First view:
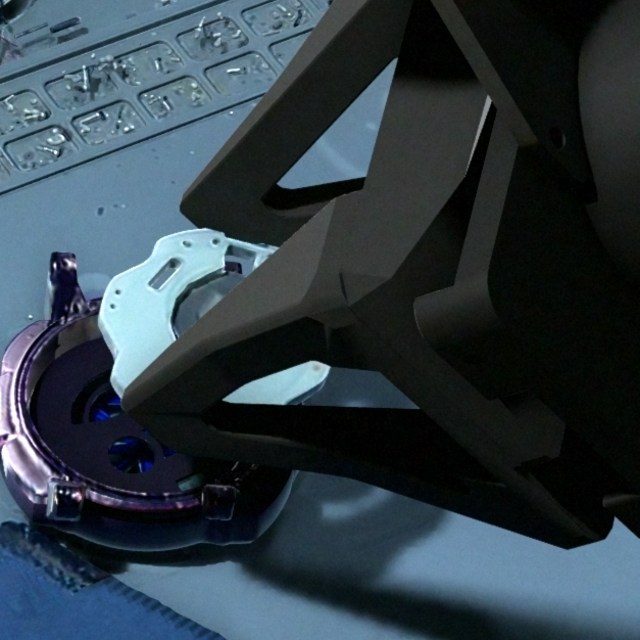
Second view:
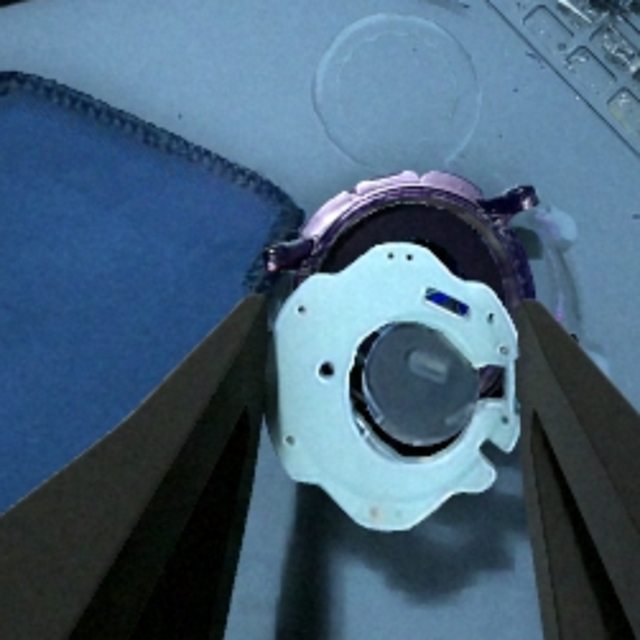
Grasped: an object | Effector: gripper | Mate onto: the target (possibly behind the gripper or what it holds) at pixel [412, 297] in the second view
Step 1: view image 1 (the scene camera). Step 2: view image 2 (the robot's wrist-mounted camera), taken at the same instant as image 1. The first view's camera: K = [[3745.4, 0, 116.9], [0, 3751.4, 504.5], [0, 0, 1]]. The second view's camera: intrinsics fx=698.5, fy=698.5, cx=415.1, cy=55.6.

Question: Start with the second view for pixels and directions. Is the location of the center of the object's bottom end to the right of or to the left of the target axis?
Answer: Left
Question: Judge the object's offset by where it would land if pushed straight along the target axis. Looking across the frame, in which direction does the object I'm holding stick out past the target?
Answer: To the left.
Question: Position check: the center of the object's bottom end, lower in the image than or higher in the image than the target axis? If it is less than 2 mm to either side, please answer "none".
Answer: Lower
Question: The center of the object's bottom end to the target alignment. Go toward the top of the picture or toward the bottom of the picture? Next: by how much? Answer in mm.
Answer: 11.4 mm up
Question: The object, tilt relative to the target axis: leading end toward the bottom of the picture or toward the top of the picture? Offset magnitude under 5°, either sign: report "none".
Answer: none
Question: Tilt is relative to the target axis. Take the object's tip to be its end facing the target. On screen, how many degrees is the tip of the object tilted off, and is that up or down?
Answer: 2°, up
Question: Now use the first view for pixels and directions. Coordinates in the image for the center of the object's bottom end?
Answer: (215, 340)
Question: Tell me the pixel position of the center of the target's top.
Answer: (138, 418)
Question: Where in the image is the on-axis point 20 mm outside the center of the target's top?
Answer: (149, 343)
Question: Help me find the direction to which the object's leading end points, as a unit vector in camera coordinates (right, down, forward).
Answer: [-0.09, 0.48, 0.87]
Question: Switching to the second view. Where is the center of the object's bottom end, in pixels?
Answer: (393, 376)
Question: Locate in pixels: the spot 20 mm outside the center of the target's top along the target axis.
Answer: (427, 297)
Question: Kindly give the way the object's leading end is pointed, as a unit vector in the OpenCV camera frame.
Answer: [0.01, 0.29, 0.96]
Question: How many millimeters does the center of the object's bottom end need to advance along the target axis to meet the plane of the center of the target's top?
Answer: 33.2 mm
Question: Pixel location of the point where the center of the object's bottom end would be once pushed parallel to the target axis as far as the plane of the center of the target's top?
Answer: (374, 358)
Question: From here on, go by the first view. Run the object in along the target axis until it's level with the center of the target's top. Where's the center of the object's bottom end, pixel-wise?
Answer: (193, 465)
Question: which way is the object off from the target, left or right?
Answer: right
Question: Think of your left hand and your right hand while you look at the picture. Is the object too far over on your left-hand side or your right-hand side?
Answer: It's too far over on the right-hand side.
